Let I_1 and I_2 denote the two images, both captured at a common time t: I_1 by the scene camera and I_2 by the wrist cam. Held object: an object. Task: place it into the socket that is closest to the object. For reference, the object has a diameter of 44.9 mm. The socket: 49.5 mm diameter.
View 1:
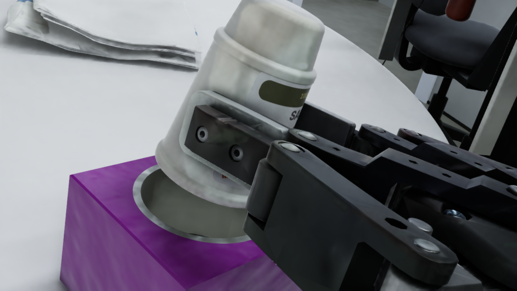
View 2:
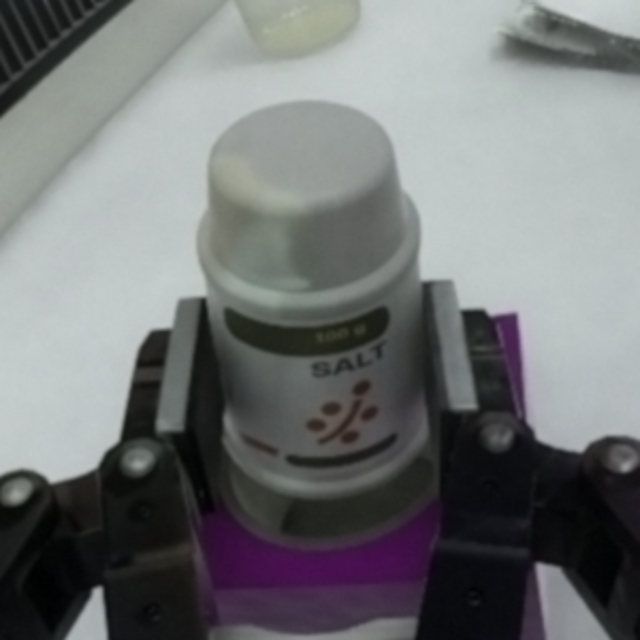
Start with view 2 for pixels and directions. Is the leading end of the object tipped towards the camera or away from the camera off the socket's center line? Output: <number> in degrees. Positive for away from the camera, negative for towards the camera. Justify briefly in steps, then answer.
If it were straight, the object would be seen about 44° from end-on
It's seen about 38° from end-on
Its back end leans 44 - 38 = 6° towards the camera, so its leading end points away from the camera
So: 6
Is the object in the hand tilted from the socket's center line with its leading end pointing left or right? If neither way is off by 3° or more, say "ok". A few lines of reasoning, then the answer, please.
Leading end at [326, 411]
50 mm back along its center line: [308, 227]
If it were straight, that would be at [250, 223]
The difference has a component of 51.3 px right
At about 5.83 px/mm, that's 51.3 / 5.83 = 8.8 mm
Its back end leans asin(8.8 / 50) = 10° that way, so its leading end points left
So: Left
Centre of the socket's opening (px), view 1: [206, 197]
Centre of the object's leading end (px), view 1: [210, 175]
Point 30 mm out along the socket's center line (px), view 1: [222, 128]
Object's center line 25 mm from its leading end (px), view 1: [236, 116]
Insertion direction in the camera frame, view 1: [-0.22, 0.87, 0.45]
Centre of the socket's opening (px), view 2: [337, 442]
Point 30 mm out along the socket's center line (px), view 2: [298, 345]
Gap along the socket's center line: 9.7 mm
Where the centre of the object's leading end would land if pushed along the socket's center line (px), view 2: [337, 440]
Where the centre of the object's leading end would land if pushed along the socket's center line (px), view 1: [206, 197]
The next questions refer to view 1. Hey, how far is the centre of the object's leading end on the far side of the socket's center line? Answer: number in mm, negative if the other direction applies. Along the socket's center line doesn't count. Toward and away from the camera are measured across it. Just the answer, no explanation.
0.3
